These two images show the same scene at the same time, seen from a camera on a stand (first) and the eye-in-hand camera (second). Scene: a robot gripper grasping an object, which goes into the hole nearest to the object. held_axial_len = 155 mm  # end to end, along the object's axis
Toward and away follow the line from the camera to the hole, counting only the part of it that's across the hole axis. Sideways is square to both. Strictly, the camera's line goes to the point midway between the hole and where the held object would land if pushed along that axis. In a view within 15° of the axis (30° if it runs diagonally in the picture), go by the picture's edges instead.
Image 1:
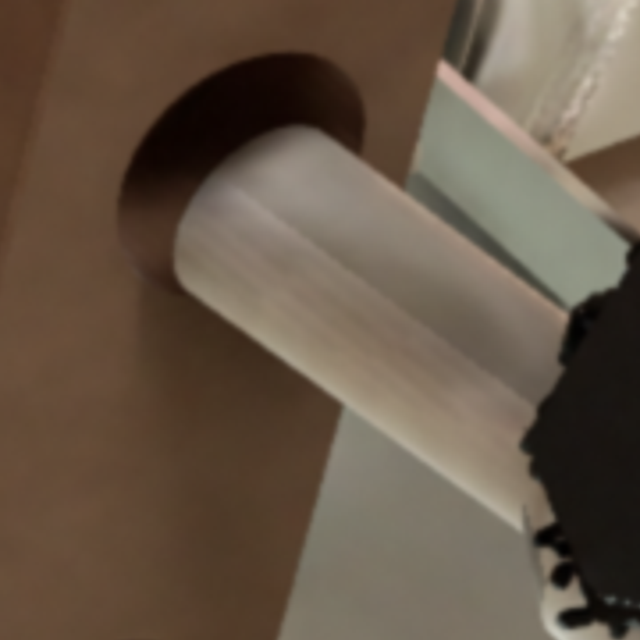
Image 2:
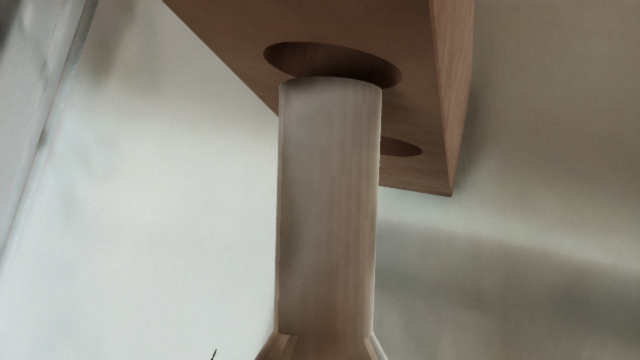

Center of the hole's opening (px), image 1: (242, 171)
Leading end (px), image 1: (254, 209)
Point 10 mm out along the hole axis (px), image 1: (311, 236)
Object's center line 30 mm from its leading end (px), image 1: (503, 413)
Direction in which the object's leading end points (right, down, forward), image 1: [-0.64, -0.51, 0.58]
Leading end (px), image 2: (330, 87)
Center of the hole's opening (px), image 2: (332, 67)
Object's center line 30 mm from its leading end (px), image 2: (318, 271)
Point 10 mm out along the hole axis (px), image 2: (320, 126)
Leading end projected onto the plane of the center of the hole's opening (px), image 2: (333, 71)
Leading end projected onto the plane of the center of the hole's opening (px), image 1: (235, 191)
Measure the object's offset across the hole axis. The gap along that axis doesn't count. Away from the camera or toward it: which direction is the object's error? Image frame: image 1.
Away from the camera.
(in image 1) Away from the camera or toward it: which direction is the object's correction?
Toward the camera.
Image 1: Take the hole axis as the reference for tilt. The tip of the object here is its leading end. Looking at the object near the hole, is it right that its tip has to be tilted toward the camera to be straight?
No
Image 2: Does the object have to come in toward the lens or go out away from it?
in
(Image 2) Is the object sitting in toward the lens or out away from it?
out
